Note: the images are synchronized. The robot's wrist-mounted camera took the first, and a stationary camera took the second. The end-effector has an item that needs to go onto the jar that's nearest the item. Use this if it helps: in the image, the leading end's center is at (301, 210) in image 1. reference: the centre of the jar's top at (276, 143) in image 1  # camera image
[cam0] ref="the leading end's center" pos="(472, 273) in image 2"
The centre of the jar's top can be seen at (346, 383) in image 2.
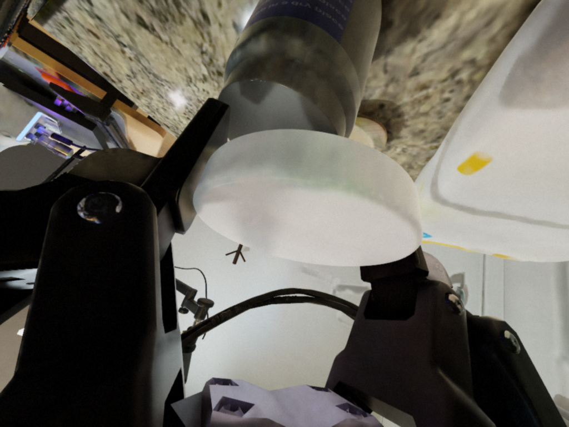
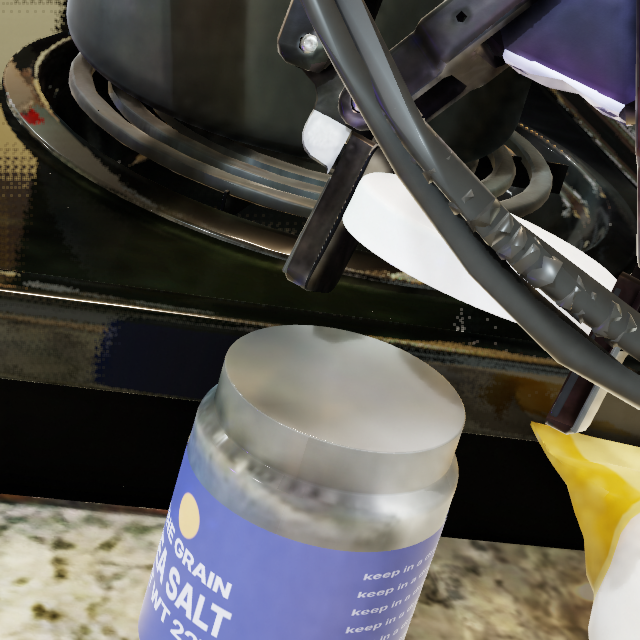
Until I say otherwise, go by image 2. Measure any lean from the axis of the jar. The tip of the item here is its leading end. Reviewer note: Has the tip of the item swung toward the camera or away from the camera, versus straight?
The tip has swung 10° toward the camera.

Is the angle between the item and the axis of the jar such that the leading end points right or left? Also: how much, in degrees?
left, 7°

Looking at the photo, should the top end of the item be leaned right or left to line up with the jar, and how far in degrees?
Left, 7°

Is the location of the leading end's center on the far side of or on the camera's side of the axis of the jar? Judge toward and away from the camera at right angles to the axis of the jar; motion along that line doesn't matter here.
far side
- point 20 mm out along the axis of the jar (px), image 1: (261, 180)
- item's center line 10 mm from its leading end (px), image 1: (296, 237)
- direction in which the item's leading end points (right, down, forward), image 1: [0.20, -0.88, 0.43]
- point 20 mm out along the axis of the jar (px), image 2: (368, 307)
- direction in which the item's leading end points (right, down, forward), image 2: [-0.38, 0.89, 0.26]
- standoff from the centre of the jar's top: 30.9 mm
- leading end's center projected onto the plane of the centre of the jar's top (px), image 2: (435, 389)
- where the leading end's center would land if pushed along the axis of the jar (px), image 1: (324, 139)

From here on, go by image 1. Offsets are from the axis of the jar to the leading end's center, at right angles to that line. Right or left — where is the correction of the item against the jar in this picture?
Left

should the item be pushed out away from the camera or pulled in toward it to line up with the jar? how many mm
pushed out away from the camera, 14.3 mm

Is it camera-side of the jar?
Yes.
